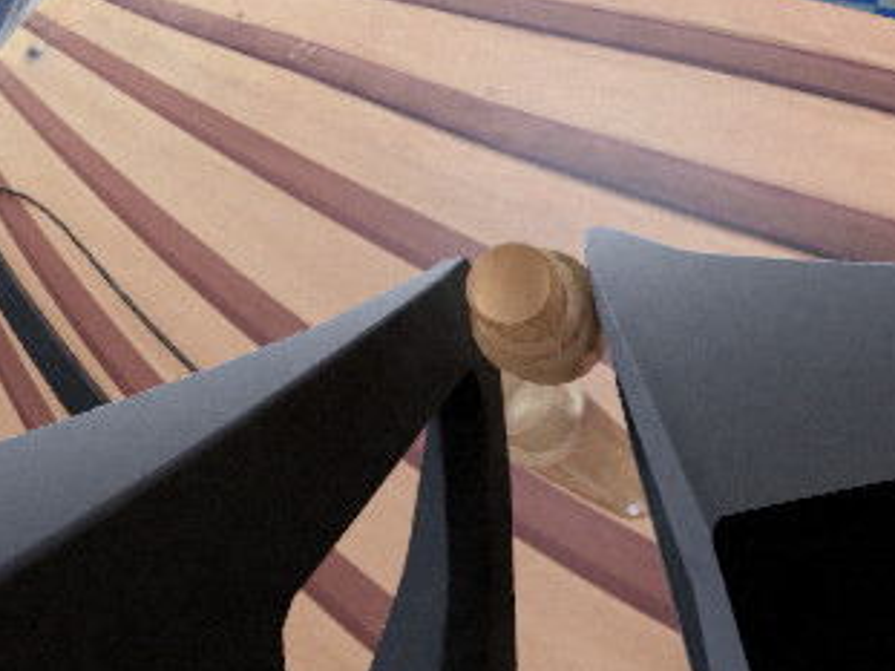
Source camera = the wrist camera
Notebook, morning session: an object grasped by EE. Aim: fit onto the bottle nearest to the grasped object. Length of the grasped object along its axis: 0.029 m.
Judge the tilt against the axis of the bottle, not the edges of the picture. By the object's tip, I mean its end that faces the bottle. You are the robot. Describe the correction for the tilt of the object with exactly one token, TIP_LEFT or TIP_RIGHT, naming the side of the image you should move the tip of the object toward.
TIP_RIGHT
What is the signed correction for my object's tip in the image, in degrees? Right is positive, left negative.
11°
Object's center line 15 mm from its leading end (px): [533, 309]
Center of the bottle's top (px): [511, 395]
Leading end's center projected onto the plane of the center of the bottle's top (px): [564, 343]
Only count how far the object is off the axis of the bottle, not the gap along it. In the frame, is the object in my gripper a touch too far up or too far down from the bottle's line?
up
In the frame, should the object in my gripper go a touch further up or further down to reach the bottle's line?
down
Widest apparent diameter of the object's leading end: 117 px
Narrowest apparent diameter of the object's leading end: 112 px
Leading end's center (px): [551, 328]
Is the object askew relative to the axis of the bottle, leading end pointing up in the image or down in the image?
Up
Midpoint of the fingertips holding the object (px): [539, 291]
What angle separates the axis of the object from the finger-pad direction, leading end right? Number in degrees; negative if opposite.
0
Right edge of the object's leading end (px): [609, 319]
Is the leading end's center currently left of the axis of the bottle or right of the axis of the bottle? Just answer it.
Right
